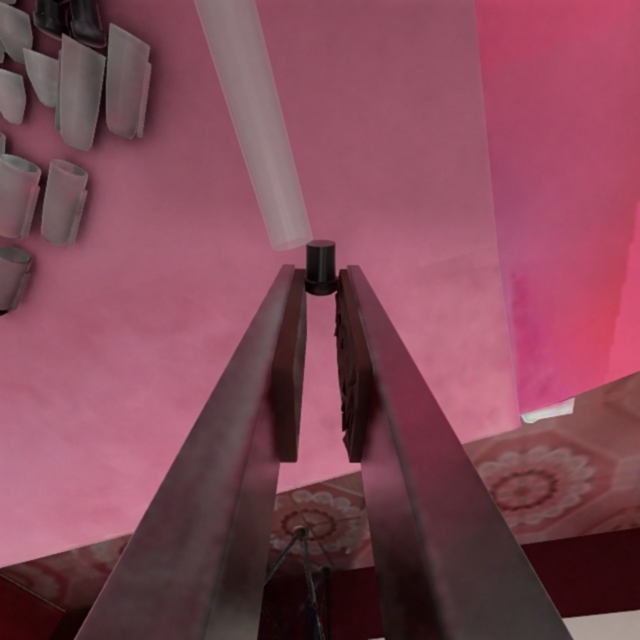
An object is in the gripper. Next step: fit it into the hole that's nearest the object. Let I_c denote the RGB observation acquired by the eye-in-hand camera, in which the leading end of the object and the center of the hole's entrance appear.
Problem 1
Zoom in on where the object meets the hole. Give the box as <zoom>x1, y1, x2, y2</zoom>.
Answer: <zoom>250, 190, 390, 330</zoom>
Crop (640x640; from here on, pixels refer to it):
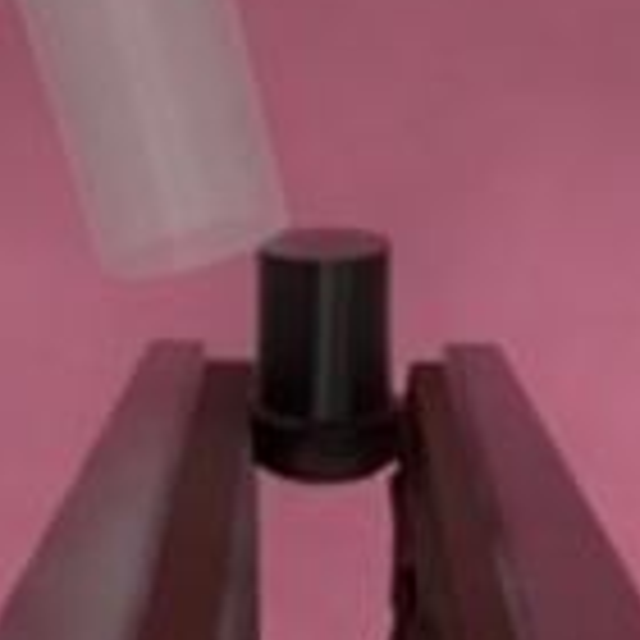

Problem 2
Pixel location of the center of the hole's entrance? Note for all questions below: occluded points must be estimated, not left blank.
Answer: [196, 244]

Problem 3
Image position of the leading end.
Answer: [323, 242]

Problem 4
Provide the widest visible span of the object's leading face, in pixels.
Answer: 139 px

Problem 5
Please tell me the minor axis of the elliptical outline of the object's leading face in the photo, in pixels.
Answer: 32 px

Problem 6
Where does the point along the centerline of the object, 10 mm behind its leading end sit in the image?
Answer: [324, 427]

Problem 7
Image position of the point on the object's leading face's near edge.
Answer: [330, 259]

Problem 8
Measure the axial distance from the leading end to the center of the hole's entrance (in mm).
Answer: 1.5 mm

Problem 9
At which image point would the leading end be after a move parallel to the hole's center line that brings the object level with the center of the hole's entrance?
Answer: [316, 213]

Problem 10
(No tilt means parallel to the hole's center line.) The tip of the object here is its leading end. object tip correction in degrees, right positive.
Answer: -12.8
